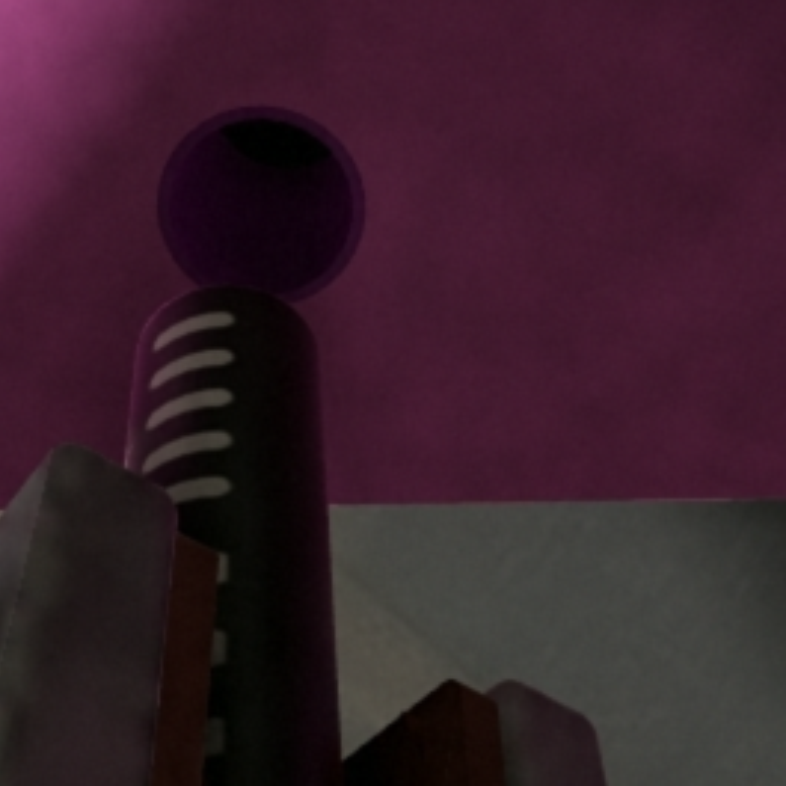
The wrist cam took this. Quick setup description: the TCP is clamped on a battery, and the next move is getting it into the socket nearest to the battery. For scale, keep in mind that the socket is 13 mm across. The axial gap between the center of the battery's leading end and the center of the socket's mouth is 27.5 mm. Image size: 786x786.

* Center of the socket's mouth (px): (260, 210)
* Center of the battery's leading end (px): (227, 359)
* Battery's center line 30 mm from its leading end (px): (218, 759)
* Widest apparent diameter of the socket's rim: 184 px
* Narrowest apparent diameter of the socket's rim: 175 px
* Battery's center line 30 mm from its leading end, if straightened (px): (153, 694)
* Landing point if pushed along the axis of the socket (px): (267, 182)

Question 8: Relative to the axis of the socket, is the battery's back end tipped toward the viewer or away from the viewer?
Away

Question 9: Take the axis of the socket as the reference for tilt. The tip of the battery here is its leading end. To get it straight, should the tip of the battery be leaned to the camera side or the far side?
Lean it 6° to the far side.

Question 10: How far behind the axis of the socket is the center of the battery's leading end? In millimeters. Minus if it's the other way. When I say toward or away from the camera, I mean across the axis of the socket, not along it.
-2.1

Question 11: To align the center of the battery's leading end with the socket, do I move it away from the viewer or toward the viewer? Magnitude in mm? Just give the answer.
Away, 2.1 mm
